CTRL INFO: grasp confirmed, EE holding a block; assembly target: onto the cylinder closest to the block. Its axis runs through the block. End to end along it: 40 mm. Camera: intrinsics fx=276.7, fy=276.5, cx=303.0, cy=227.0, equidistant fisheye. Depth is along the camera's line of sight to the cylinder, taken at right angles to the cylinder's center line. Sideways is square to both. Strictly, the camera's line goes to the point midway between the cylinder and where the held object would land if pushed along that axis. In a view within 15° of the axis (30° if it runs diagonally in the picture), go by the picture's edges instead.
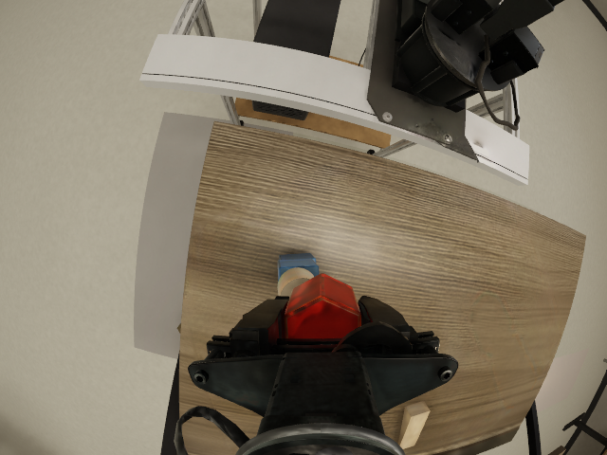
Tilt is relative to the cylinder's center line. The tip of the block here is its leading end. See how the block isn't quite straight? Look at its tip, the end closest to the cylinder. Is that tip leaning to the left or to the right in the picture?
Right
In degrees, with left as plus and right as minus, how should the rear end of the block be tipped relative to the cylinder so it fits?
-11°
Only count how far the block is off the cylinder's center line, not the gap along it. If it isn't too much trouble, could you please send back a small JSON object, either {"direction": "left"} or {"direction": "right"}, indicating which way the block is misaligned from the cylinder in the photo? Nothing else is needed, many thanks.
{"direction": "right"}
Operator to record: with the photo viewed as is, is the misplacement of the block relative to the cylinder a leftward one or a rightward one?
Rightward
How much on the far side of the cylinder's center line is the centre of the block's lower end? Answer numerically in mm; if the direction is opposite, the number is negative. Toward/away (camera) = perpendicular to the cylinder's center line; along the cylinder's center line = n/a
6
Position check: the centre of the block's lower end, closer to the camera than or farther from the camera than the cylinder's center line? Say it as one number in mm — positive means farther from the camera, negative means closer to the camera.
6
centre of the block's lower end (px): [322, 303]
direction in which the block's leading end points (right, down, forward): [0.06, -0.12, 0.99]
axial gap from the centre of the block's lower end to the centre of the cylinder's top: 4 mm
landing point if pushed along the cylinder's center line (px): [321, 300]
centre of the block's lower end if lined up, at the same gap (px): [303, 301]
